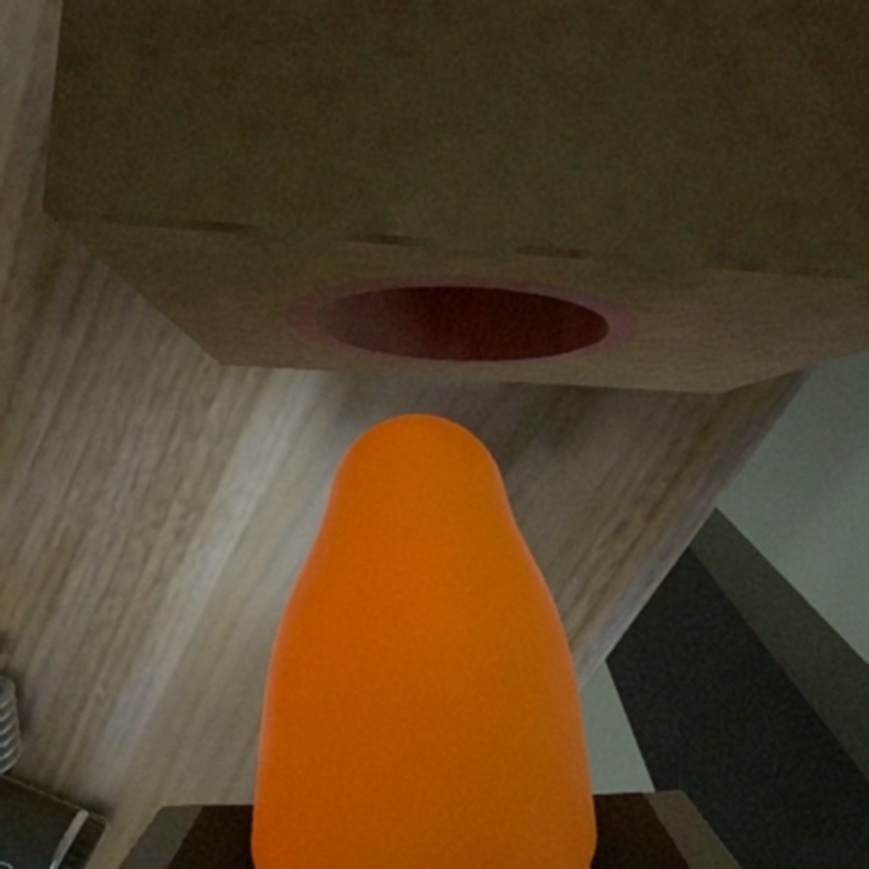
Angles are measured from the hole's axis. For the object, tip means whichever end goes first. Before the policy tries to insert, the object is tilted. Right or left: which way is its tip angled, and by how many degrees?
Left, 3.9 degrees

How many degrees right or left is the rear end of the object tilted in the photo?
3.9° right.

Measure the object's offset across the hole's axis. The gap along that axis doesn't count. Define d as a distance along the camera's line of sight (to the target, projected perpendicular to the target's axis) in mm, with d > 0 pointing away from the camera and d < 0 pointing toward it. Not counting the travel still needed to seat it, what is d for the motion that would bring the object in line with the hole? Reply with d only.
1.7

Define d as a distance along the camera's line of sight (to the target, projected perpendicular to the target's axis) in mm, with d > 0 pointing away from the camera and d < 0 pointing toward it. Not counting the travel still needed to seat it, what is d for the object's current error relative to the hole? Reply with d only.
-1.7

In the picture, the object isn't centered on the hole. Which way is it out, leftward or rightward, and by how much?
Leftward, 5.1 mm

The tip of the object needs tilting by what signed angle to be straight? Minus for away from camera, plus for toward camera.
+4.1°

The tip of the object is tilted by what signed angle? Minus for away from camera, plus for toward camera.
-4.1°
